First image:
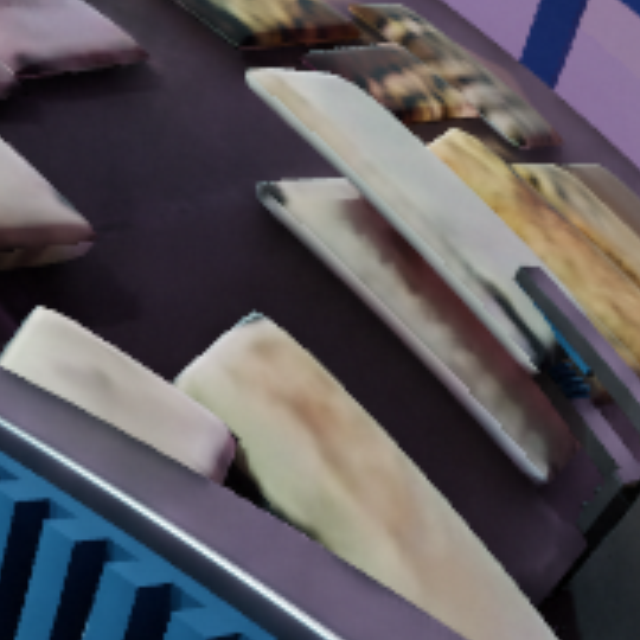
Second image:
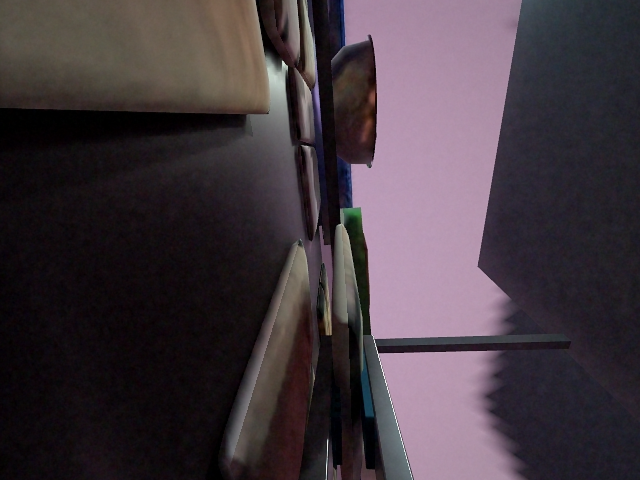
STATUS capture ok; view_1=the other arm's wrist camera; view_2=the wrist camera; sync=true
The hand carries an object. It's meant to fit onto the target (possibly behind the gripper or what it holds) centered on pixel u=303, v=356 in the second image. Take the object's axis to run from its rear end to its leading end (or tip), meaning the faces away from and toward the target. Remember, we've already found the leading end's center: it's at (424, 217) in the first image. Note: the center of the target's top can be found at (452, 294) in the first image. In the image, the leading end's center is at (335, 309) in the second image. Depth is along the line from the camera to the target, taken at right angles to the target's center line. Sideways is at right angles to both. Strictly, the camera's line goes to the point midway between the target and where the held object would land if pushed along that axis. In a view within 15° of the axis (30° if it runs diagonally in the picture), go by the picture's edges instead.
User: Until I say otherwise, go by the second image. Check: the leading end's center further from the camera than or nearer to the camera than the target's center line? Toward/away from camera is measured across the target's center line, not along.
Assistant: further
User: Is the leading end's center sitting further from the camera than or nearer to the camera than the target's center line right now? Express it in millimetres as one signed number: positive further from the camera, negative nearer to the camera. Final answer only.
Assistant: 5
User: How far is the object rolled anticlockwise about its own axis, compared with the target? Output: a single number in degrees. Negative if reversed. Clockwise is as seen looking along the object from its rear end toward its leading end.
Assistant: -6
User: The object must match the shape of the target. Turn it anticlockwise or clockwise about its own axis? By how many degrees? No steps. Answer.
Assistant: anticlockwise, 6 degrees
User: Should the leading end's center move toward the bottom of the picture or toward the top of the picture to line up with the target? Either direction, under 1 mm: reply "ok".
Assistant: down
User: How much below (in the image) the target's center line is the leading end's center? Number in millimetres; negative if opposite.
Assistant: -30
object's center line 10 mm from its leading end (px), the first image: (435, 196)
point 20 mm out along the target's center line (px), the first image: (474, 255)
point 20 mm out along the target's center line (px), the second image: (333, 356)
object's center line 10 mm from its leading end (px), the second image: (349, 308)
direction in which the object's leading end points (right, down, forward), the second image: [-1.00, 0.04, 0.08]
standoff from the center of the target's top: 23 mm
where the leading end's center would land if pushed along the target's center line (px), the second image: (303, 310)
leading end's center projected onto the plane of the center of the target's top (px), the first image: (398, 261)
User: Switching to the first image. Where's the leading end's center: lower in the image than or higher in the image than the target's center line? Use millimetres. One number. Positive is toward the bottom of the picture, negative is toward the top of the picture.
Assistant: -27
